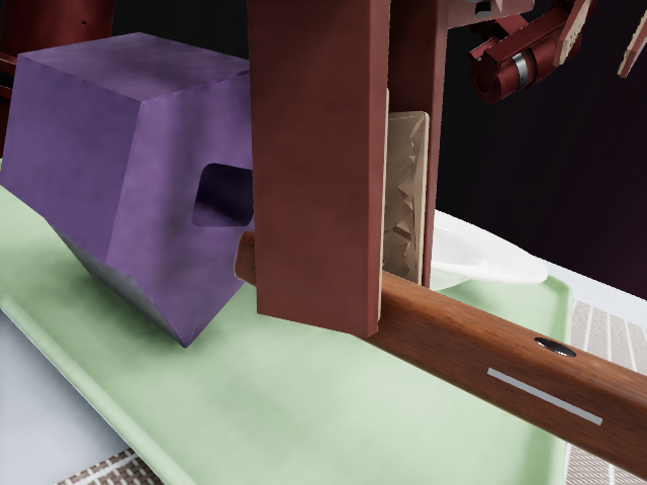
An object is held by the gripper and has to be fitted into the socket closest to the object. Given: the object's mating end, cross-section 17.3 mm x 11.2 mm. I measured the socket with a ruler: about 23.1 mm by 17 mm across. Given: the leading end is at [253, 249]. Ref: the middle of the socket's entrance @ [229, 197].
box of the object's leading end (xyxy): [229, 228, 275, 271]
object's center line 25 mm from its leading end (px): [342, 290]
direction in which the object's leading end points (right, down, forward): [-0.80, -0.32, 0.50]
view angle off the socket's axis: 48°
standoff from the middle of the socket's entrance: 19 mm
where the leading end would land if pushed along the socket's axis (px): [199, 219]
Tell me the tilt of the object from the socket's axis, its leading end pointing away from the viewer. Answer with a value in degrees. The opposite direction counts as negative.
3
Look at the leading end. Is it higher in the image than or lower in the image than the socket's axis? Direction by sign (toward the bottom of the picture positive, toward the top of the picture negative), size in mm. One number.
9
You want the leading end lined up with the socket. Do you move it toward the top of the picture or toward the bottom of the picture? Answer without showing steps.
up
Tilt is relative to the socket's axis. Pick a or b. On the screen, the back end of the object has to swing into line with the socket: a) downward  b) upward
a
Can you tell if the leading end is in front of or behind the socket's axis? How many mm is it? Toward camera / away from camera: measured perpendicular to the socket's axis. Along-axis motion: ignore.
6 mm in front
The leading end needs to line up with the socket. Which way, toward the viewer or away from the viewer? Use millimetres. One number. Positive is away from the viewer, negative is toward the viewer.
6
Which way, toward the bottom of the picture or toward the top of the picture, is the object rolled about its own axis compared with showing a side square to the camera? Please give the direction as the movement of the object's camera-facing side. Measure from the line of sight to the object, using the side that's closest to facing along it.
down
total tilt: 5°
